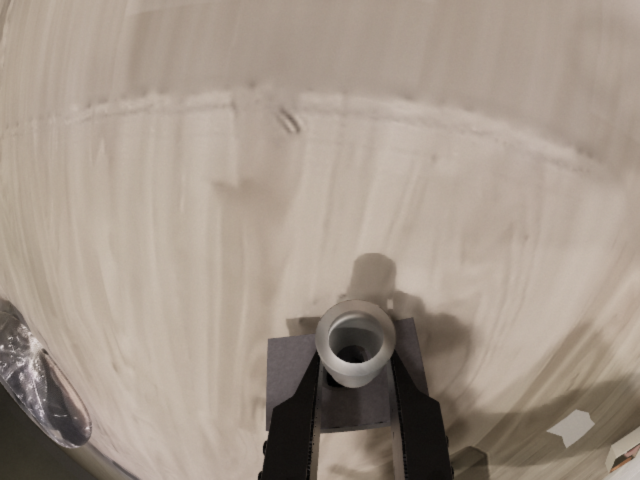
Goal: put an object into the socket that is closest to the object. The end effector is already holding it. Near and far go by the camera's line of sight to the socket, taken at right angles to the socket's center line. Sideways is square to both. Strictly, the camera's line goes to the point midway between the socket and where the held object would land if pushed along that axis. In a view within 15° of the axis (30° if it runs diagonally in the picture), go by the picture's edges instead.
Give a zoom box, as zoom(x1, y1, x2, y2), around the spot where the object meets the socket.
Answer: zoom(290, 270, 450, 430)
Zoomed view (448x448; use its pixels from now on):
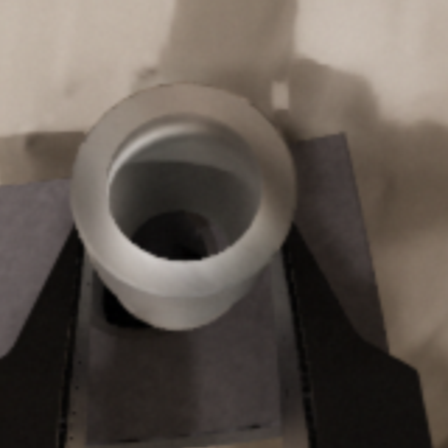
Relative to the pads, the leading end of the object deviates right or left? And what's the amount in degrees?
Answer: 0°
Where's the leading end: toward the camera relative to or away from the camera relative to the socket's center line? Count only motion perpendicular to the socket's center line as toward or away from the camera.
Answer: Toward
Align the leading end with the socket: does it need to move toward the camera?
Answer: No
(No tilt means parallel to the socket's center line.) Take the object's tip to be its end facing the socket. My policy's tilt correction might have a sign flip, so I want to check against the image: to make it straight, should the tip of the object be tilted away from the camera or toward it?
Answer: The tip should be tilted toward the camera.
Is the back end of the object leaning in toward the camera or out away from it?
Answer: toward
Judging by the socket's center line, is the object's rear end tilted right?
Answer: Yes
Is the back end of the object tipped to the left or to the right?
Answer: right
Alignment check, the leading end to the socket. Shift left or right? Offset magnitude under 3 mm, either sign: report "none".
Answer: Left
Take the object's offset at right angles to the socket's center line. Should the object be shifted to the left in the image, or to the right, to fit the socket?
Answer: It should be shifted to the left.
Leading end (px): (178, 261)
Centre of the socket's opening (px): (140, 264)
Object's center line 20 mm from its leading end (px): (180, 232)
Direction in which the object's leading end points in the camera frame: [0.09, 0.56, 0.82]
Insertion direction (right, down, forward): [0.22, 0.63, 0.74]
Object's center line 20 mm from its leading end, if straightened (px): (158, 218)
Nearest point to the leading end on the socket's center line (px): (114, 221)
